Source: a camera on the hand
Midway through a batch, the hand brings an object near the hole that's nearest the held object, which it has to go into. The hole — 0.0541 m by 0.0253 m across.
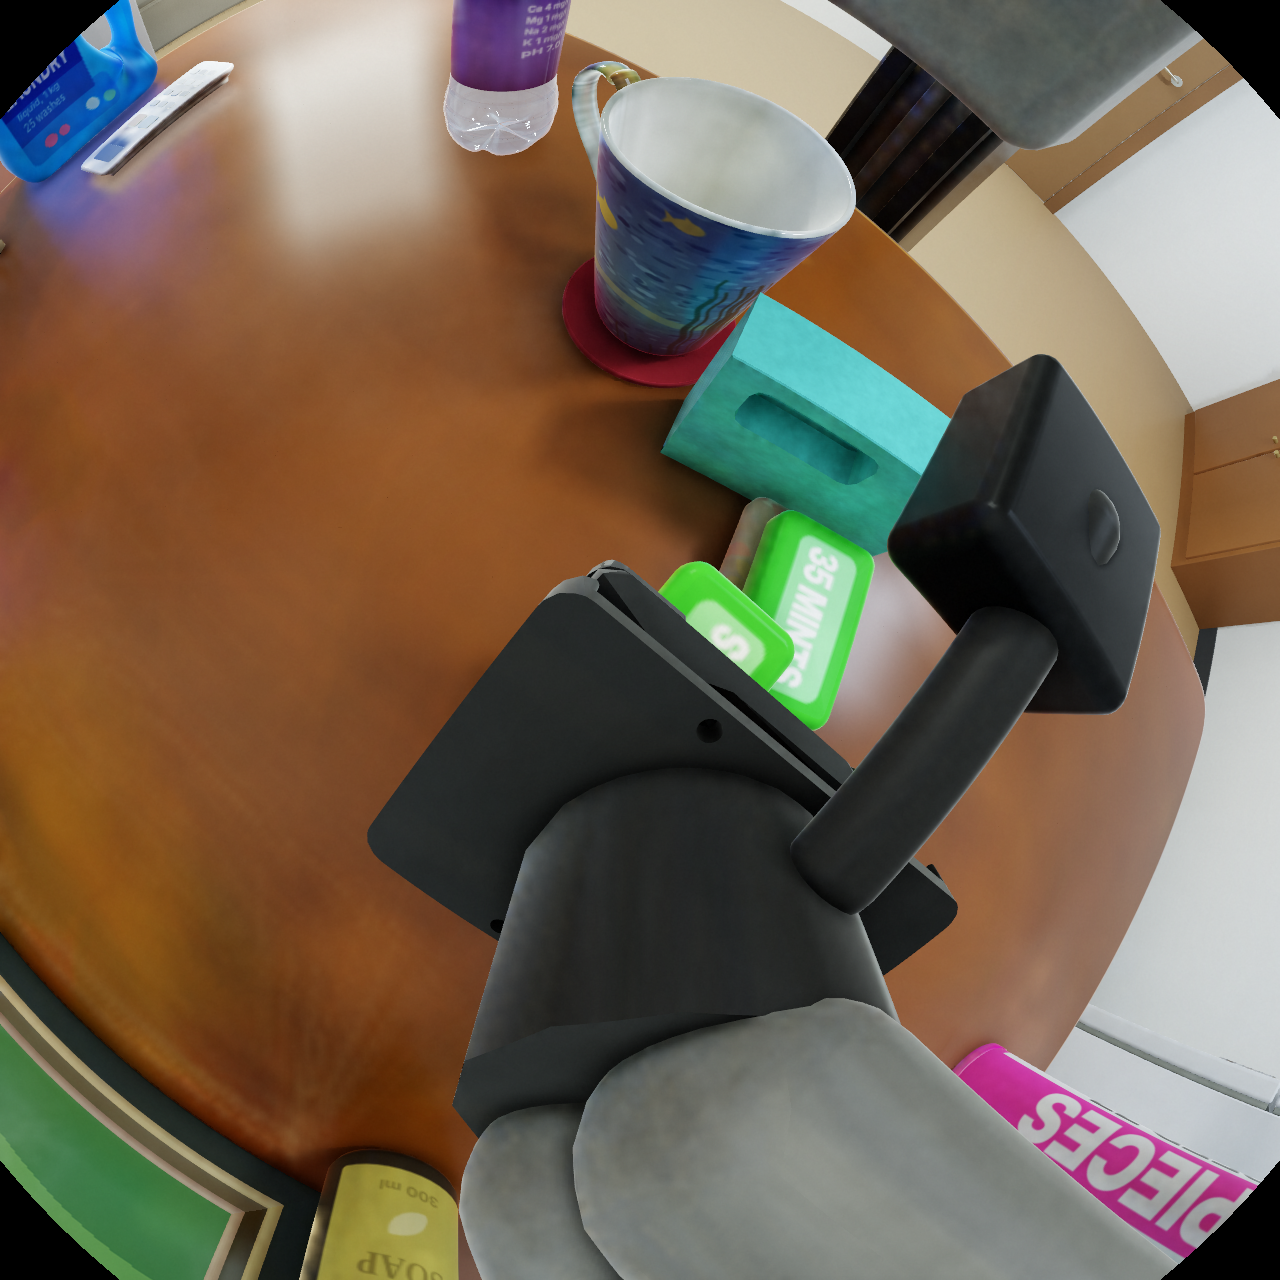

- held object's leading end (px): (747, 600)
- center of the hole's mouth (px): (807, 441)
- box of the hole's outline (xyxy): [728, 387, 886, 488]
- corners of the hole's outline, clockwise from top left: (757, 387), (886, 467), (847, 488), (728, 418)
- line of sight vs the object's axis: 80°

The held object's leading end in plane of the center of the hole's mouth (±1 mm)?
no
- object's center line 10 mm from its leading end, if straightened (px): (737, 626)

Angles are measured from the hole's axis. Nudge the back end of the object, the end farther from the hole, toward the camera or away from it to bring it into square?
Toward the camera

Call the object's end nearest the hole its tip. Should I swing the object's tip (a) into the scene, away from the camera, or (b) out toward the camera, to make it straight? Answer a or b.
a

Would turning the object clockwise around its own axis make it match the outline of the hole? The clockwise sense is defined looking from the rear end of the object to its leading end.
yes

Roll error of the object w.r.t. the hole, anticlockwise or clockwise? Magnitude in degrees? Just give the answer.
2° anticlockwise

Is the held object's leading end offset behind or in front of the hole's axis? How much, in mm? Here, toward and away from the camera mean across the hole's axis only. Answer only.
11 mm behind

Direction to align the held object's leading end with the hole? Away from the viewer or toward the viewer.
toward

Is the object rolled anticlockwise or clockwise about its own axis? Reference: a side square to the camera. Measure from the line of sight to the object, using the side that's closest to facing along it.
clockwise
